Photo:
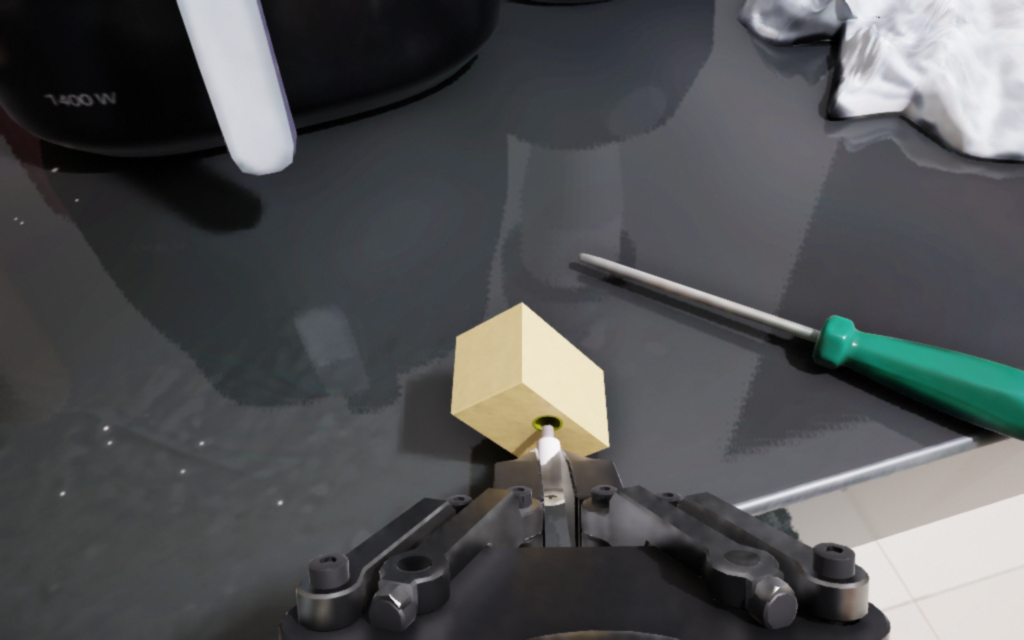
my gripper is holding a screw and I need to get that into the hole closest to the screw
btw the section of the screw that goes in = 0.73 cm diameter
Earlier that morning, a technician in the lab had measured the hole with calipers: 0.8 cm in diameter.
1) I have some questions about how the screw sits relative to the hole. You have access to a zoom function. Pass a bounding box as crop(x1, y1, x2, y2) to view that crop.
crop(470, 380, 620, 530)
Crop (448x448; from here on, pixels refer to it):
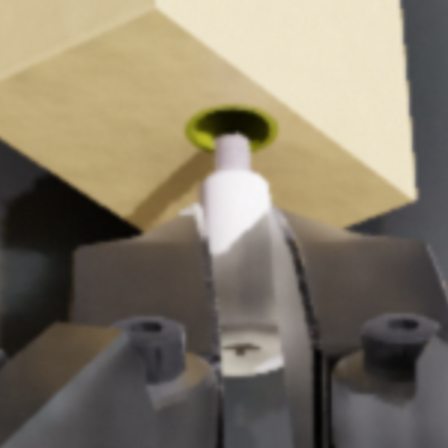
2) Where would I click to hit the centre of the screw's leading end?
(231, 139)
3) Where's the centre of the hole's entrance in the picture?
(231, 130)
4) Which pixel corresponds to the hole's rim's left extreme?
(192, 131)
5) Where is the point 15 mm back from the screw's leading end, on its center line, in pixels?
(237, 274)
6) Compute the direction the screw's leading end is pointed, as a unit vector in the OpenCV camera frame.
[-0.01, -0.81, 0.58]
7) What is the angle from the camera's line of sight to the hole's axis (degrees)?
57
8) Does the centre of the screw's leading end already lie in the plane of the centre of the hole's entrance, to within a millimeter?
Yes
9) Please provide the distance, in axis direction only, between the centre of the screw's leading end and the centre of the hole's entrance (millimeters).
0.6
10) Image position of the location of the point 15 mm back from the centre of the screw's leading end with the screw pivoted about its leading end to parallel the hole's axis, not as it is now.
(234, 268)
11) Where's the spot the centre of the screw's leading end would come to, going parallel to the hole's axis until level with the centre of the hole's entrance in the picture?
(231, 134)
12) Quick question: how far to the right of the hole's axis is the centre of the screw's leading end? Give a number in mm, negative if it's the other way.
-0.1
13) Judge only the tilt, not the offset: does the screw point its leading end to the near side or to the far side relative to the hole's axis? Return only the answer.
Near side
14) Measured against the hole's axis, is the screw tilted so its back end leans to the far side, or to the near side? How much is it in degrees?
5 degrees to the far side
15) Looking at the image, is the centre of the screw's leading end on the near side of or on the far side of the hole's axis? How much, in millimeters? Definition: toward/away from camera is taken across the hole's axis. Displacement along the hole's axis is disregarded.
0.7 mm to the far side
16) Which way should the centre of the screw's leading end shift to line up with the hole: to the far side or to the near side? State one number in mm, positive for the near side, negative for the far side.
0.7
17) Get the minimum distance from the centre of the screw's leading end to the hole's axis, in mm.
0.7
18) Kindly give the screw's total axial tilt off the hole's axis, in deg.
5
